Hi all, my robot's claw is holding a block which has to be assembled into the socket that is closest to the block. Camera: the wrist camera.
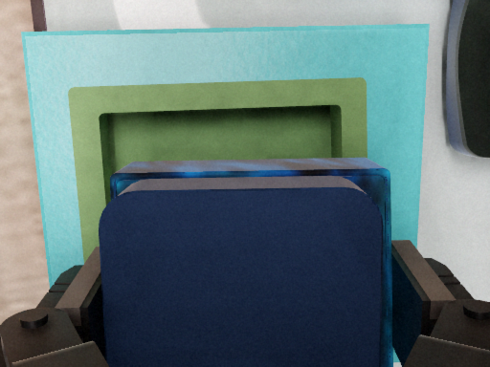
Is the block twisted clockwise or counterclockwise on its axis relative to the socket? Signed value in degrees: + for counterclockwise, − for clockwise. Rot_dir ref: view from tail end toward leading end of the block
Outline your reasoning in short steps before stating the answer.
Across its leading end, its midline runs from [134, 275] to [375, 272]
Matched to the socket, that would run from [134, 276] to [375, 271]
So it's rolled about 1° clockwise
Answer: -1
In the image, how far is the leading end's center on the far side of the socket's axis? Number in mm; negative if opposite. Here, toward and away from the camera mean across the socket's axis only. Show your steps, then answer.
Leading end at [255, 273], socket at [229, 223]
Gap along the axis ≈ 14.1 mm
Pushed straight in, it lands at [250, 255]
Its miss has a component of 35.2 px away from the camera
Scale that way ≈ 3.14 px/mm
Offset = 35.2 / 3.14 = 11.2 mm
Answer: 11.2
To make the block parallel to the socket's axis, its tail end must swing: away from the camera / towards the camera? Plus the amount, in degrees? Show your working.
If it were straight, the block would be seen about 24° from end-on
It's seen about 18° from end-on
Its tail end leans 24 - 18 = 6° towards the camera, so its leading end points away from the camera
Answer: Away, 6°
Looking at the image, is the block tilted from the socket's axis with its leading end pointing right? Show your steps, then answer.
Leading end at [255, 273]
30 mm back along its center line: [257, 314]
If it were straight, that would be at [266, 325]
The difference has a component of 7.4 px left
At about 4.38 px/mm, that's 7.4 / 4.38 = 1.7 mm
Its tail end leans asin(1.7 / 30) = 3° that way, so its leading end points right
Answer: Yes
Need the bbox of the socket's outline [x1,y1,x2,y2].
[98, 104, 349, 334]
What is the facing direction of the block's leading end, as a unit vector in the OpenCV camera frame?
[0.00, -0.16, 0.99]
